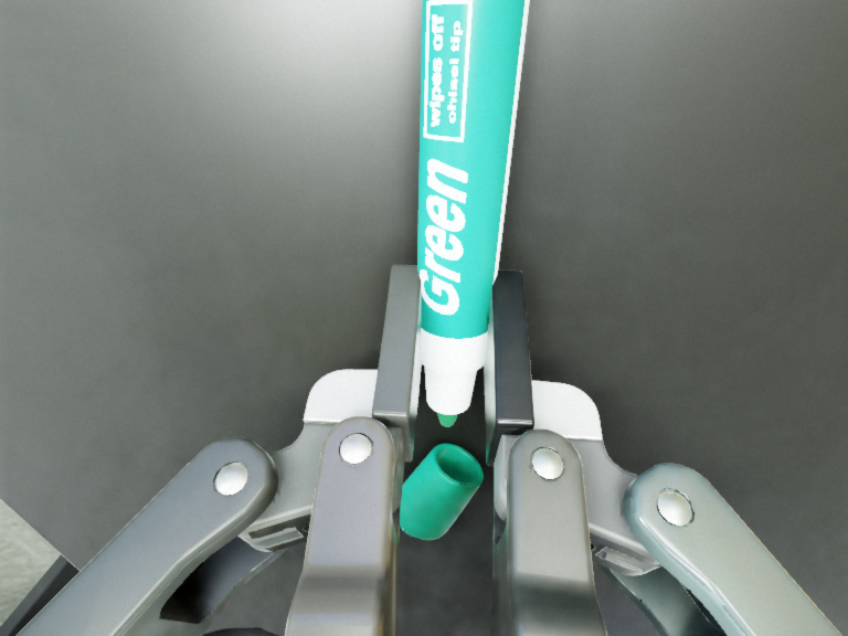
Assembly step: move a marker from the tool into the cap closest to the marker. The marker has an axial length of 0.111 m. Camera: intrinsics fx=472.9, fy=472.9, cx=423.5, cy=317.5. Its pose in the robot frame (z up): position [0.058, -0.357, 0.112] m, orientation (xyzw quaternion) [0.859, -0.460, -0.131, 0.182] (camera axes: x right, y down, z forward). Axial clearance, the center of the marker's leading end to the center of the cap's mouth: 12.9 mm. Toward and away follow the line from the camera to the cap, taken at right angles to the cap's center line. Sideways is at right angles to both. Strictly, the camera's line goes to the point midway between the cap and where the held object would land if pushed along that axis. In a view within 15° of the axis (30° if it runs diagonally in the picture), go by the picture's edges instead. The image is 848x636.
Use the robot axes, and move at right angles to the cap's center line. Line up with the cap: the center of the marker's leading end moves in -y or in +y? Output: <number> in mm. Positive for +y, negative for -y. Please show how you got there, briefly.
Move right ≈ 8.3 mm, along [0.13, -0.93, 0.36]
Move away from the camera ≈ 5.6 mm, along [0.05, -0.35, -0.93]
y: 8.3 × -0.93 + 5.6 × -0.35 = -9.7 mm
Answer: -9.7

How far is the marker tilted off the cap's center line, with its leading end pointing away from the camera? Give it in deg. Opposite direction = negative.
11

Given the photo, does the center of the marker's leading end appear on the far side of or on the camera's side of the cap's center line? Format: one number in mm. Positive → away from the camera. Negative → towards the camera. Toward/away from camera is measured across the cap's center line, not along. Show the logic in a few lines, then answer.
Leading end at [446, 423], cap at [457, 464]
Gap along the axis ≈ 12.9 mm
Pushed straight in, it lands at [425, 457]
Its miss has a component of 12.8 px towards the camera
Scale that way ≈ 2.28 px/mm
Offset = 12.8 / 2.28 = 5.6 mm
Answer: -5.6

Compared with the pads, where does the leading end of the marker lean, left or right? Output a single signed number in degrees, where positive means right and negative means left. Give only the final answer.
0

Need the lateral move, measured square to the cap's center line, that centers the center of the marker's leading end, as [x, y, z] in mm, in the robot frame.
[1.3, -9.7, -2.3]

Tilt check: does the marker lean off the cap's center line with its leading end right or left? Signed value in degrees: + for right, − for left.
21

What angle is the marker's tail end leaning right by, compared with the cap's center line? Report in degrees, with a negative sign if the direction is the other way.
-21

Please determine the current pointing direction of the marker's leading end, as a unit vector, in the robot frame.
[-0.86, -0.52, -0.03]
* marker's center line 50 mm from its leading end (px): [459, 239]
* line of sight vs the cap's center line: 53°
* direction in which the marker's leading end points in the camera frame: [-0.03, 0.89, 0.46]
